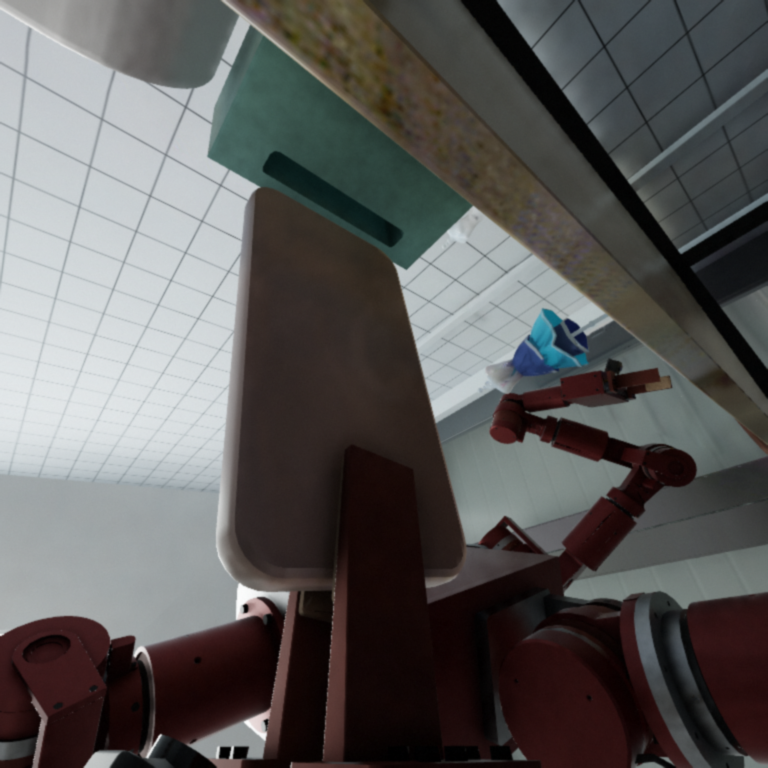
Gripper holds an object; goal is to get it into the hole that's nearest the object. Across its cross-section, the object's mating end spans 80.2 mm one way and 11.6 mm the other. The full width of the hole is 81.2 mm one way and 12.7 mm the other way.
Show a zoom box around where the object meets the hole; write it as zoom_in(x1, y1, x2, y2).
zoom_in(90, 0, 560, 470)
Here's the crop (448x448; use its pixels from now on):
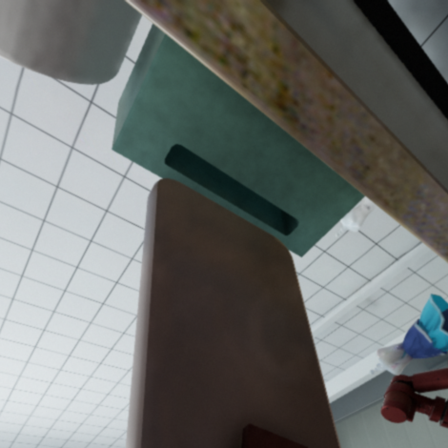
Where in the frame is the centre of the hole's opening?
(238, 195)
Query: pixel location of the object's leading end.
(225, 217)
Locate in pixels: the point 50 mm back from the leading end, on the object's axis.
(233, 283)
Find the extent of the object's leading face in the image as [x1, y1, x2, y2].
[161, 175, 280, 252]
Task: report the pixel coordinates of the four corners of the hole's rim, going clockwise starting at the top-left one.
(175, 141), (301, 222), (287, 236), (162, 162)
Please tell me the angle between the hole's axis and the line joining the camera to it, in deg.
35 degrees
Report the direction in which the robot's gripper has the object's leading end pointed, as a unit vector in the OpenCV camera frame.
[-0.15, -0.81, 0.57]
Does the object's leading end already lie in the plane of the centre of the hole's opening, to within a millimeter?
No
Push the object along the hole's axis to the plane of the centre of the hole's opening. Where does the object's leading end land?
(223, 200)
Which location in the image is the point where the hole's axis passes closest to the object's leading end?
(241, 212)
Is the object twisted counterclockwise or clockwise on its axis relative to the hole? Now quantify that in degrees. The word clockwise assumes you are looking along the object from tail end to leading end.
Counterclockwise, 1 degree
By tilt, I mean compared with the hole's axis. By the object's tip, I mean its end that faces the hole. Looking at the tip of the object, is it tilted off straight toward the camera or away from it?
Away
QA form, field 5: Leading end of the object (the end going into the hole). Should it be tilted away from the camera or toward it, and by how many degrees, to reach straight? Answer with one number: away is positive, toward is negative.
-4°
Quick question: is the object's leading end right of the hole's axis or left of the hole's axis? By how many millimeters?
Left, 9 mm
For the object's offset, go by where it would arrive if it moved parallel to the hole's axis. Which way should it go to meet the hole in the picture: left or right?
Right
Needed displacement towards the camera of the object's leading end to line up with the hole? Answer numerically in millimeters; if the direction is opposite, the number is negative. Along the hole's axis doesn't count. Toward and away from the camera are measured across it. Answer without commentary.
2
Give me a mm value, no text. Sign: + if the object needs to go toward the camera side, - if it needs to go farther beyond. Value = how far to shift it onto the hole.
2
